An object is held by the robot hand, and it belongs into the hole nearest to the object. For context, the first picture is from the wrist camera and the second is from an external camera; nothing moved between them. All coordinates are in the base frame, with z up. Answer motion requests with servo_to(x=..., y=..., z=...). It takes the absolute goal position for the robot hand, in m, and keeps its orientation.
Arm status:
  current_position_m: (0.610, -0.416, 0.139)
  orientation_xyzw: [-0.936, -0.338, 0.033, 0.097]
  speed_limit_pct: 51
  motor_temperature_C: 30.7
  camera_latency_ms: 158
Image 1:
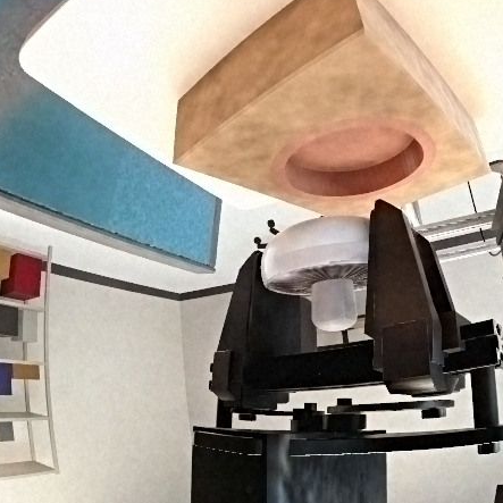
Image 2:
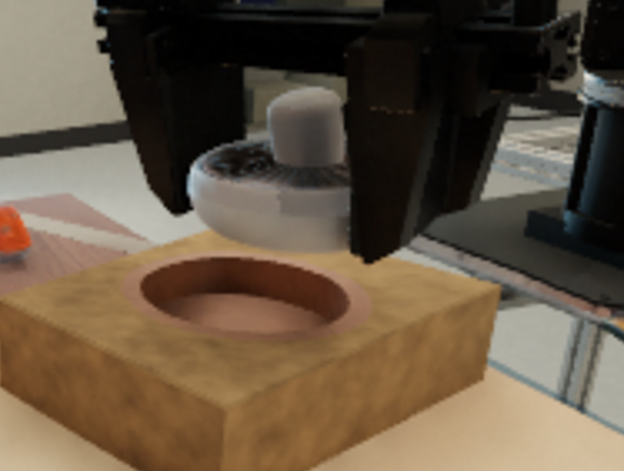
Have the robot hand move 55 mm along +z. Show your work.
Now at (0.610, -0.416, 0.139)
Move by (0.000, 0.000, 0.055)
x: 0.610 + 0.000 = 0.610
y: -0.416 + 0.000 = -0.416
z: 0.139 + 0.055 = 0.194
Answer: servo_to(x=0.610, y=-0.416, z=0.194)
